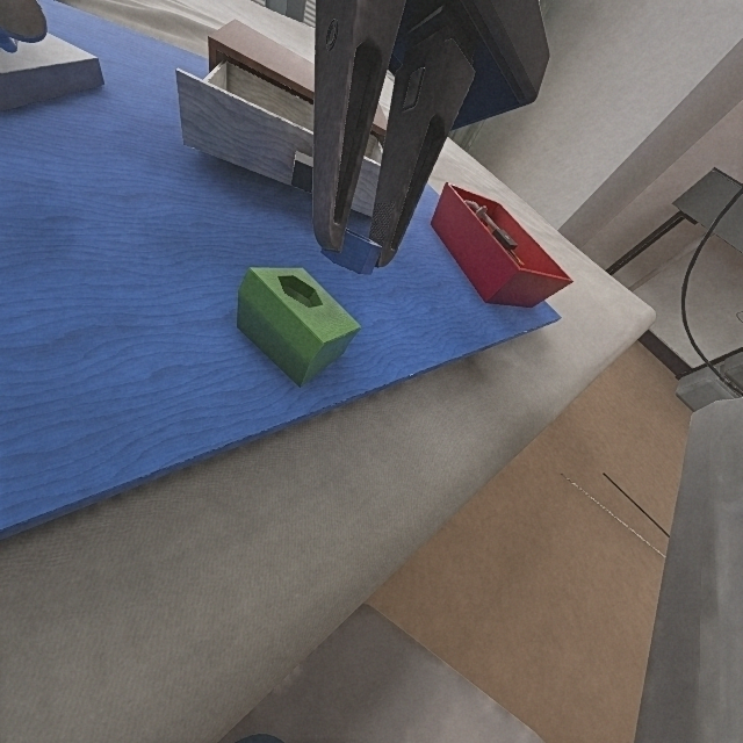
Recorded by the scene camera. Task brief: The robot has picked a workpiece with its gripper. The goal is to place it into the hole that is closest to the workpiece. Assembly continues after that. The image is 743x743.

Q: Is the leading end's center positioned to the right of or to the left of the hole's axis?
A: Right

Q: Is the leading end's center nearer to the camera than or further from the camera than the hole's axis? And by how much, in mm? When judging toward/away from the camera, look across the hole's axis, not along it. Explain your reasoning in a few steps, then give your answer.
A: Leading end at (346, 264), hole at (301, 291)
Gap along the axis ≈ 28.5 mm
Pushed straight in, it lands at (313, 313)
Its miss has a component of 11.8 px nearer to the camera
Scale that way ≈ 0.95 px/mm
Offset = 11.8 / 0.95 = 12.4 mm
Answer: Nearer, 12.4 mm

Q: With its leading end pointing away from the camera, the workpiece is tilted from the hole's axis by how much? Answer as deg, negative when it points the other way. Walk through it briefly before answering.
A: Leading end at (346, 264)
10 mm back along its center line: (355, 239)
If it were straight, that would be at (359, 243)
The difference has a component of 0.8 px further from the camera
At about 0.58 px/mm, that's 0.8 / 0.58 = 1.4 mm
Its rear end leans asin(1.4 / 10) = 8° that way, so its leading end points nearer to the camera
Answer: -8

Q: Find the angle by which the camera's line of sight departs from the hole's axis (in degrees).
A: 64 degrees

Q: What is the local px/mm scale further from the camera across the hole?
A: 0.9

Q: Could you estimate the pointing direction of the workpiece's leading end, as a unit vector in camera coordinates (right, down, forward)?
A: [-0.40, 0.80, 0.45]
